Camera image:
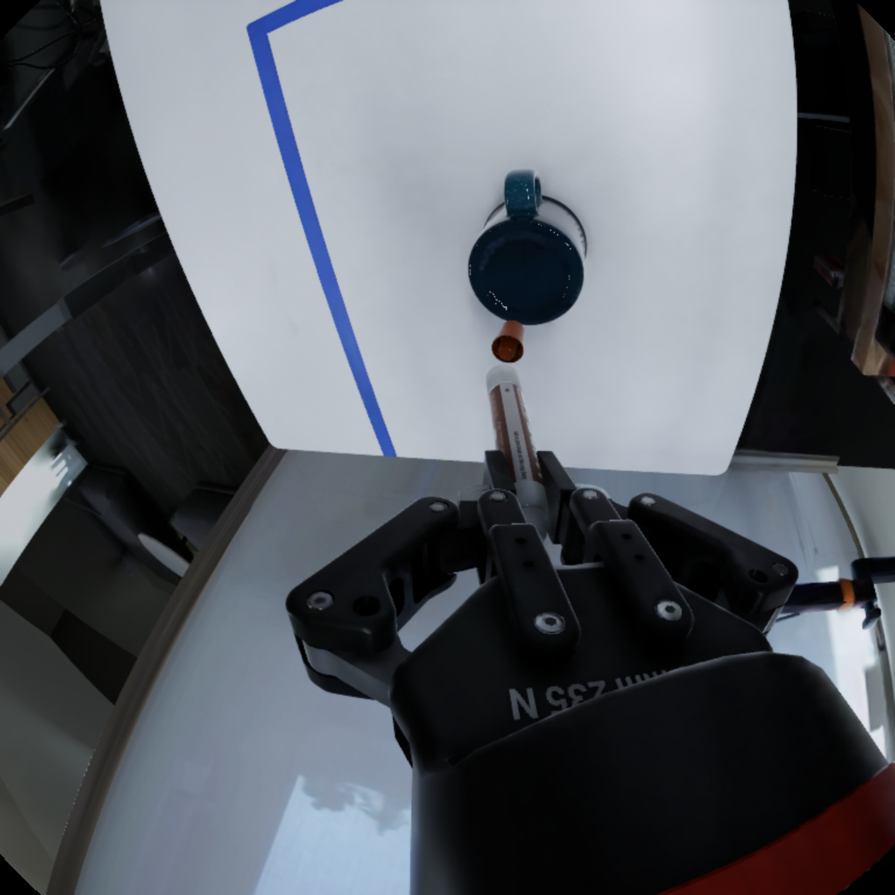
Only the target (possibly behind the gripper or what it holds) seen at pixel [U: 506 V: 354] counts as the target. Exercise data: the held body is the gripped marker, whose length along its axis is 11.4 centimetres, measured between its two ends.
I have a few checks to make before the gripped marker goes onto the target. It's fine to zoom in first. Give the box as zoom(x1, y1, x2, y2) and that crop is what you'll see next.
zoom(440, 310, 560, 430)
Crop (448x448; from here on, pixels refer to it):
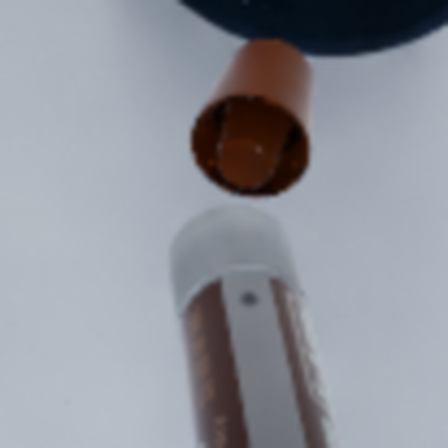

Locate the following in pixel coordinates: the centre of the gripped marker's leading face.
(231, 257)

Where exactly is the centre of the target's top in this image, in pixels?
(244, 166)

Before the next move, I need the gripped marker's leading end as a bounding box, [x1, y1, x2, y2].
[168, 203, 293, 309]

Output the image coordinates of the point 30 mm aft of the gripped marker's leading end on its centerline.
(256, 386)

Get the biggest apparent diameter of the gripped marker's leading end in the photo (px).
126 px

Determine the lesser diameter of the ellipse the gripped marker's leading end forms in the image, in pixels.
104 px

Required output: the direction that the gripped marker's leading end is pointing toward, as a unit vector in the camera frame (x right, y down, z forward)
[0.00, -0.67, 0.74]

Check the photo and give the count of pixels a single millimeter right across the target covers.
6.7

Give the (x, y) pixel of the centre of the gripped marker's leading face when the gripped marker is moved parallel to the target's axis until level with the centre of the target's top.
(251, 183)

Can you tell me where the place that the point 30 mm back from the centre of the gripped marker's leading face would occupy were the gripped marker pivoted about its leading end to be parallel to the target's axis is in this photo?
(192, 392)

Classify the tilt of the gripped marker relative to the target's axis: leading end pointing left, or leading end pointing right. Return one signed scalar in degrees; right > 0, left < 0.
-14

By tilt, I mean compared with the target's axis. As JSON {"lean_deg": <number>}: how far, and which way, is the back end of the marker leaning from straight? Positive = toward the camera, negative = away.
{"lean_deg": 6}

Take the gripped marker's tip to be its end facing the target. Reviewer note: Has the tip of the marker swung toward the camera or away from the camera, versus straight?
The tip has swung 6° away from the camera.

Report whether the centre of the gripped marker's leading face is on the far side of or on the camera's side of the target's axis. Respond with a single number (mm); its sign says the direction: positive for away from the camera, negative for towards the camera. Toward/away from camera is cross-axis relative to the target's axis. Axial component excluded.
2.6
